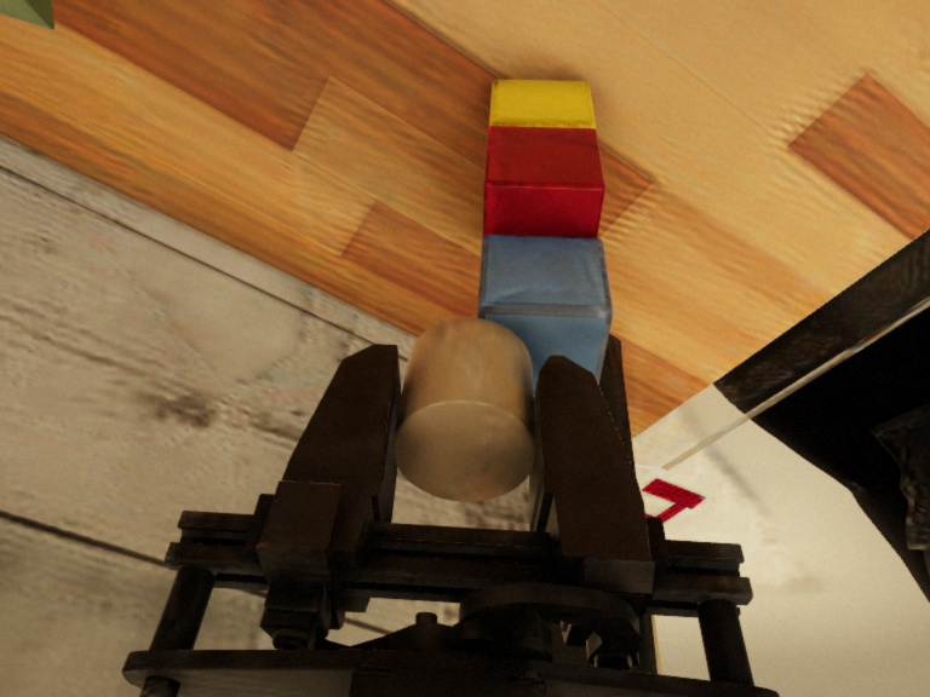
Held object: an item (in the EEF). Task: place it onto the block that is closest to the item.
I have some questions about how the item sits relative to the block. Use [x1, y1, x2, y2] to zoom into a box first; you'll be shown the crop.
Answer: [170, 110, 680, 620]
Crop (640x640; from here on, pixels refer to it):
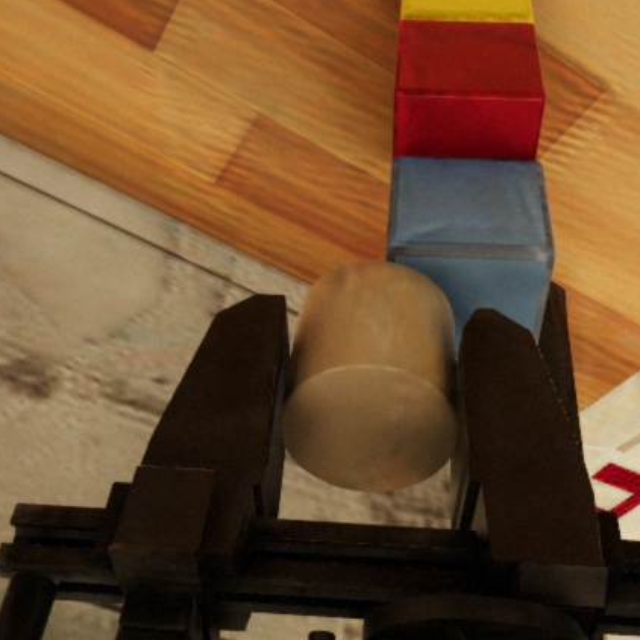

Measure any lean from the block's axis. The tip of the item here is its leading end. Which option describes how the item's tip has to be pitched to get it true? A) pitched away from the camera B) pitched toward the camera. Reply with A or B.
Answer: B

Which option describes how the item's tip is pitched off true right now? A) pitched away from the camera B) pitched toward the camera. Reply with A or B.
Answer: A

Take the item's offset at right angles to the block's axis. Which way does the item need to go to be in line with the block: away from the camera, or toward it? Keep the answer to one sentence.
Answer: It needs to go toward the camera.

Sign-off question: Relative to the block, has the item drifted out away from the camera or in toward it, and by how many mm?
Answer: Out away from the camera, 2 mm
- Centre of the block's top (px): (464, 309)
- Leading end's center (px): (376, 323)
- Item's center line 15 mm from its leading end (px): (372, 376)
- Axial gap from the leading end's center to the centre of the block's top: 2 mm
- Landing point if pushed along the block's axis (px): (376, 314)
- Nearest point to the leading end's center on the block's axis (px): (465, 318)
